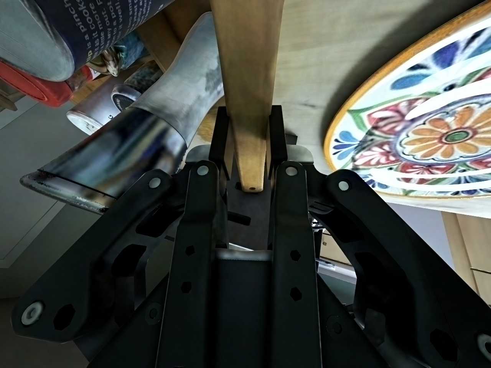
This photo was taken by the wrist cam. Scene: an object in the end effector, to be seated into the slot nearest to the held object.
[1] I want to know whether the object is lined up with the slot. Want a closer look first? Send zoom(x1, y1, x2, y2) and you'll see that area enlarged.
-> zoom(210, 120, 310, 220)
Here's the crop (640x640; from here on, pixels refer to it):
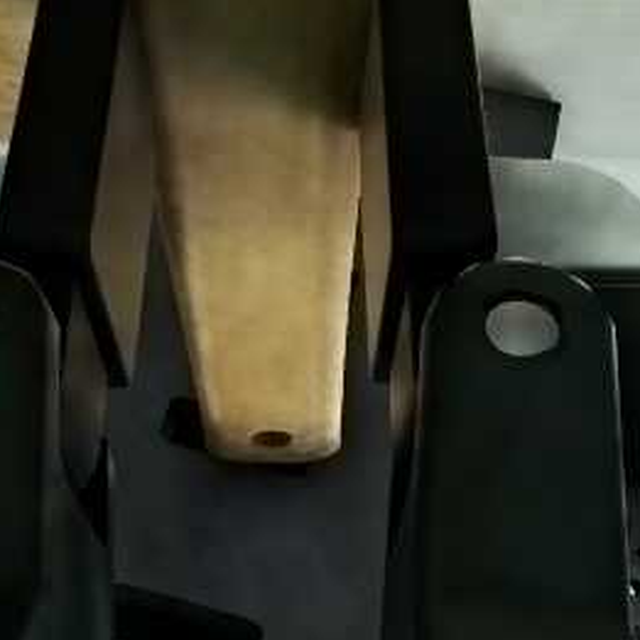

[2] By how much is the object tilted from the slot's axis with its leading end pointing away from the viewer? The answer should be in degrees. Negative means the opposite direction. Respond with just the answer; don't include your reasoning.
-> 4

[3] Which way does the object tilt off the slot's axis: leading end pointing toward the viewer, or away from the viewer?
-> Away

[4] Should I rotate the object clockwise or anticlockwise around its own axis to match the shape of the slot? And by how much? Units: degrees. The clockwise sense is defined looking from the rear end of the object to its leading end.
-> Clockwise, 15°

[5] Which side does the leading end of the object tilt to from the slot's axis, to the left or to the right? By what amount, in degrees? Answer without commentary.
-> Right, 4°

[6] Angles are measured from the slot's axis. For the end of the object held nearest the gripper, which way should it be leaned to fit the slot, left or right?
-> right

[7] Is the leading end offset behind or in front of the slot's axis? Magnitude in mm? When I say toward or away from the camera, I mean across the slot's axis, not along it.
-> In front, 3.5 mm

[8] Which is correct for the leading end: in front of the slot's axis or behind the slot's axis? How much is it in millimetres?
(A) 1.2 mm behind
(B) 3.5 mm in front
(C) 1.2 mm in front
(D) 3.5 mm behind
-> B
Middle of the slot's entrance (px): (237, 435)
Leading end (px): (273, 450)
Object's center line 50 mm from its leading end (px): (269, 348)
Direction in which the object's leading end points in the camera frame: [0.05, 0.37, 0.93]
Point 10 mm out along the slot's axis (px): (238, 415)
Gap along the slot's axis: 2.2 mm
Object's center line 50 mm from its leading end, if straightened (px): (291, 331)
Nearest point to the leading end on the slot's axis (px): (237, 431)
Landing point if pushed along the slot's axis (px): (272, 454)
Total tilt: 5°
